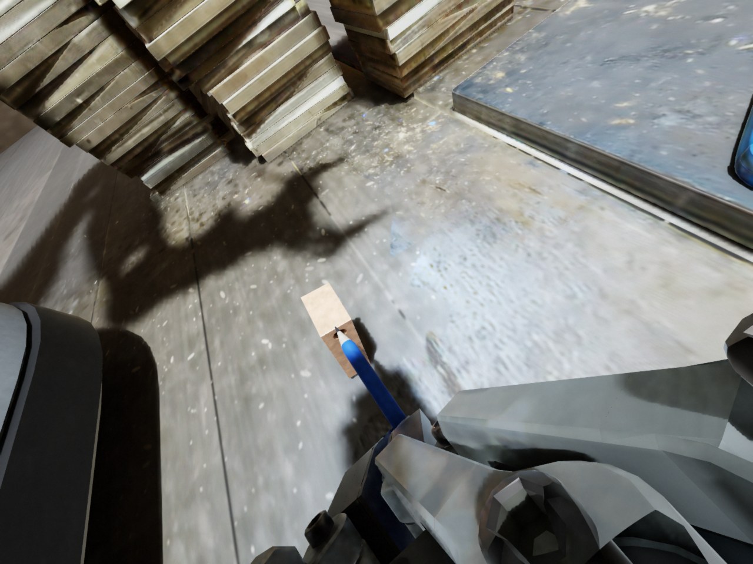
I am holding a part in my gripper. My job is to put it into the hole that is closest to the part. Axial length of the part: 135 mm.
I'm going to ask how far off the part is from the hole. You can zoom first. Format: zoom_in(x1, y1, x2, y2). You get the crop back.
zoom_in(300, 290, 400, 390)
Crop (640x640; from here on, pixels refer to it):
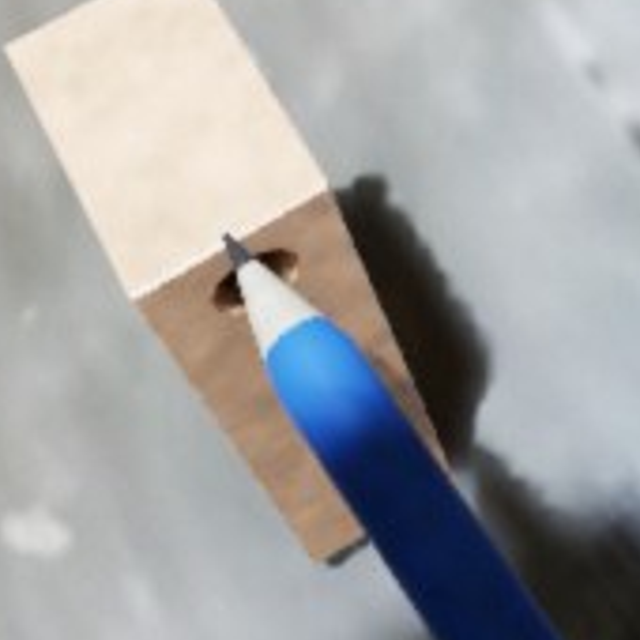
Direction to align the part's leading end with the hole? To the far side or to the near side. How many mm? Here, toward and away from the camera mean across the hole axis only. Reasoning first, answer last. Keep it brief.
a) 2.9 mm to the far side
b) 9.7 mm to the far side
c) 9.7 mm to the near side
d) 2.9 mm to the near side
Leading end at (225, 235), hole at (257, 282)
Gap along the axis ≈ 0.1 mm
Pushed straight in, it lands at (224, 234)
Its miss has a component of 58.0 px to the near side
Scale that way ≈ 5.97 px/mm
Offset = 58.0 / 5.97 = 9.7 mm
=> b
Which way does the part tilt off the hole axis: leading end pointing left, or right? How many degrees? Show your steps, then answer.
Leading end at (225, 235)
30 mm back along its center line: (419, 524)
If it were straight, that would be at (392, 536)
The difference has a component of 29.8 px right
At about 13.74 px/mm, that's 29.8 / 13.74 = 2.2 mm
Its back end leans asin(2.2 / 30) = 4° that way, so its leading end points left
=> 4 degrees left
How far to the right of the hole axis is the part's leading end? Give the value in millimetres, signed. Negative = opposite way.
-0.4
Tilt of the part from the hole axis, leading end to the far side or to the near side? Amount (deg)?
2 degrees to the near side
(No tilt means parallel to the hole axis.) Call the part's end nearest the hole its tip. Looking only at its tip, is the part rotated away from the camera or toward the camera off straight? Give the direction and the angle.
Toward the camera, 2°
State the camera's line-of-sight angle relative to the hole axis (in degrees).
60
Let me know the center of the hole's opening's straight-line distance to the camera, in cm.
15.7 cm
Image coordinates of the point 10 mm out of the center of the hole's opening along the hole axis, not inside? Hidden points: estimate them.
(306, 371)
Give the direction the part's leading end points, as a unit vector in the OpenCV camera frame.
[-0.57, -0.63, 0.53]
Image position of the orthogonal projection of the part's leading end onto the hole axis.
(257, 283)
